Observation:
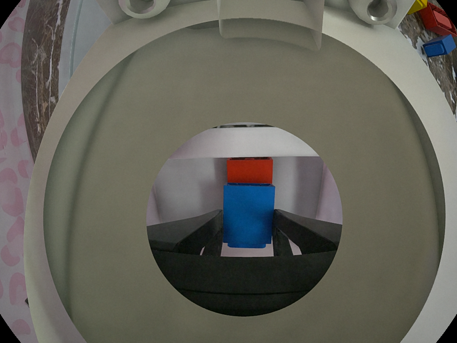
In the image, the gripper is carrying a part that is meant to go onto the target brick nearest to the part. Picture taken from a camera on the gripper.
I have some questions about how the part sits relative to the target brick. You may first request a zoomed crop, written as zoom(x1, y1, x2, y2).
zoom(140, 160, 290, 310)
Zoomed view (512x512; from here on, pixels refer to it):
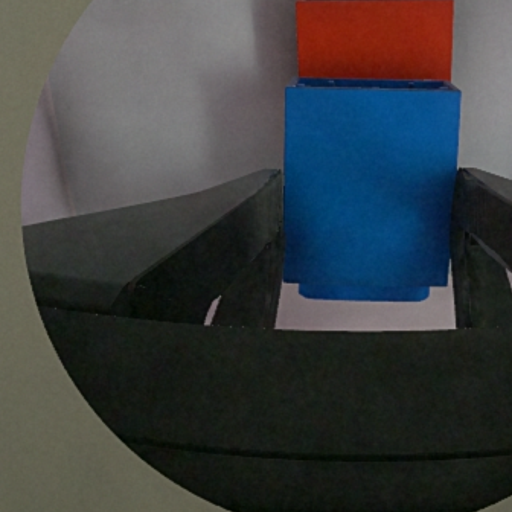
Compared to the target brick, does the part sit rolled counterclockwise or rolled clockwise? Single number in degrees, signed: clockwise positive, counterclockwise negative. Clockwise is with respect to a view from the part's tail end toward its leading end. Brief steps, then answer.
Across its leading end, its midline runs from [291, 168] to [444, 171]
Matched to the target brick, that would run from [291, 170] to [444, 169]
So it's rolled about 2° clockwise
=> 2
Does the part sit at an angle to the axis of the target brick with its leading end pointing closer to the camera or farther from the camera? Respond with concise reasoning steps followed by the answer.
If it were straight, the part would be seen about 29° from end-on
It's seen about 15° from end-on
Its tail end leans 29 - 15 = 14° closer to the camera, so its leading end points farther from the camera
=> farther
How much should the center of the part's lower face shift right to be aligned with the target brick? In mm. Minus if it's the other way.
2.3
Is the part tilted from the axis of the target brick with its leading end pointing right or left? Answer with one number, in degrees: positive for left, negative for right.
1
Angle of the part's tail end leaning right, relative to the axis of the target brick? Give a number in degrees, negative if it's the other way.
1
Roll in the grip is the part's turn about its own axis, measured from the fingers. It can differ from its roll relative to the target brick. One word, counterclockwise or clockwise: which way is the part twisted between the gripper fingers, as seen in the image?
clockwise
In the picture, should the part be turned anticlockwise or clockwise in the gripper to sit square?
anticlockwise
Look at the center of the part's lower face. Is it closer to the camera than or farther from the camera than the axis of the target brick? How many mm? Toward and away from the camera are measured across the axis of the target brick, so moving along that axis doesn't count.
farther, 15.0 mm
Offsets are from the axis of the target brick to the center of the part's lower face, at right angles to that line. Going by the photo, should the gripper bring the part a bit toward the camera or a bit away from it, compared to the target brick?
A bit toward the camera, 15.0 mm.
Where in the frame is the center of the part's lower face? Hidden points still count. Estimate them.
[368, 170]
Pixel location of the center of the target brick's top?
[375, 90]
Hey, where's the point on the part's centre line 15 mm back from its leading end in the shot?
[369, 191]
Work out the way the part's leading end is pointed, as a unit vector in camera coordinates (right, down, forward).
[0.08, -0.05, 1.00]
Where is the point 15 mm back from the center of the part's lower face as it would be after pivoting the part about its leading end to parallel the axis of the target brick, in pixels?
[368, 209]
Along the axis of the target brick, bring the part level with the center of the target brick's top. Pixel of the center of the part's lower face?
[367, 155]
